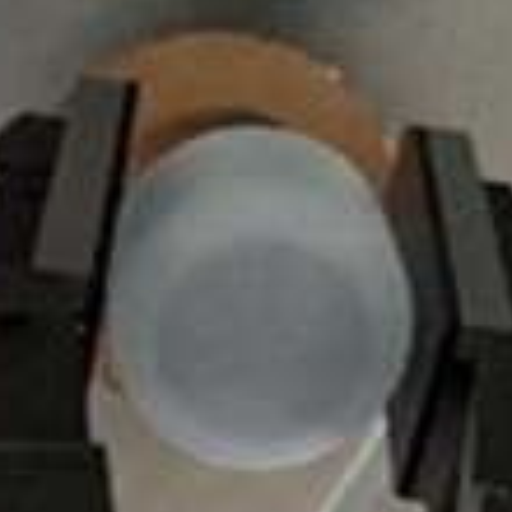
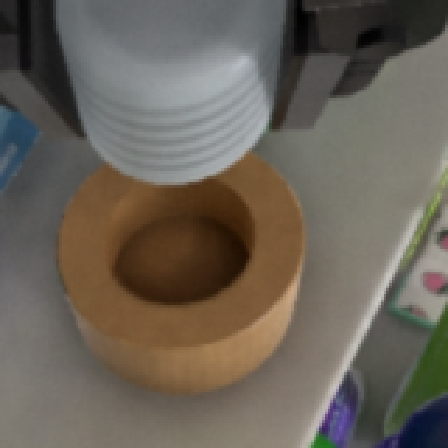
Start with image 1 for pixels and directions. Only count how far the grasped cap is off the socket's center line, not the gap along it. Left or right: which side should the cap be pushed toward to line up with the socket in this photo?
left

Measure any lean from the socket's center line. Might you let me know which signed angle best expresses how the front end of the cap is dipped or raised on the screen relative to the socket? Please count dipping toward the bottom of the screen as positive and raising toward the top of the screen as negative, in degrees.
-12°
